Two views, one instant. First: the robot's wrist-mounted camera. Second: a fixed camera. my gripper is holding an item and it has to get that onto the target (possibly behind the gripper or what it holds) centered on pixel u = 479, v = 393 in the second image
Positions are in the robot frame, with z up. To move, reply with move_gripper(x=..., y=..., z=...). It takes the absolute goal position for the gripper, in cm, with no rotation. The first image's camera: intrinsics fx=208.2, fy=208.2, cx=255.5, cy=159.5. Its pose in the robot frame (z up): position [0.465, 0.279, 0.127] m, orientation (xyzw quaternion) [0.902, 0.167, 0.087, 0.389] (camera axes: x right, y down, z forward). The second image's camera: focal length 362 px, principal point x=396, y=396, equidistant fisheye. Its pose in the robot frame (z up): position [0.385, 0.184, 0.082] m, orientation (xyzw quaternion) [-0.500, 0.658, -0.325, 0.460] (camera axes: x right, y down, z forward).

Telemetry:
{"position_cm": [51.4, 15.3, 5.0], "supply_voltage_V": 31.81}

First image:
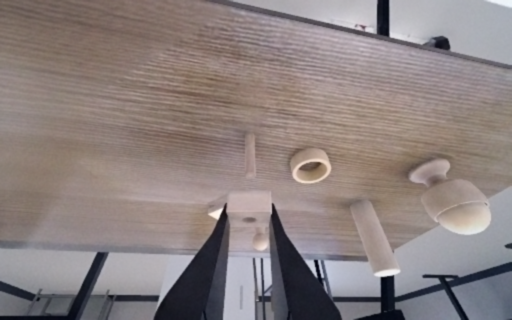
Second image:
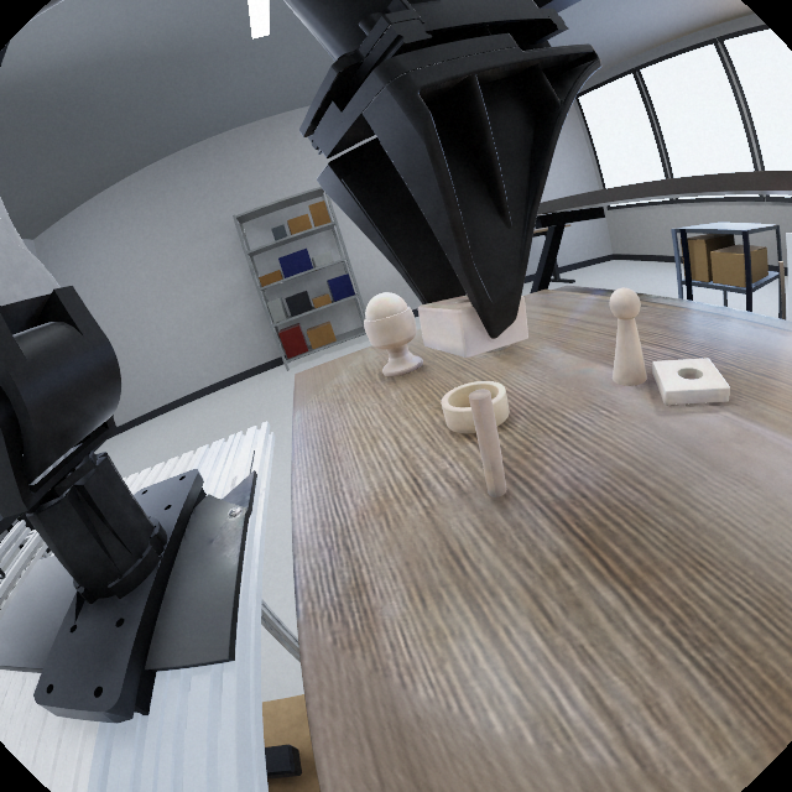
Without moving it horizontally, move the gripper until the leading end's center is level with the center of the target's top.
move_gripper(x=51.4, y=15.3, z=2.9)
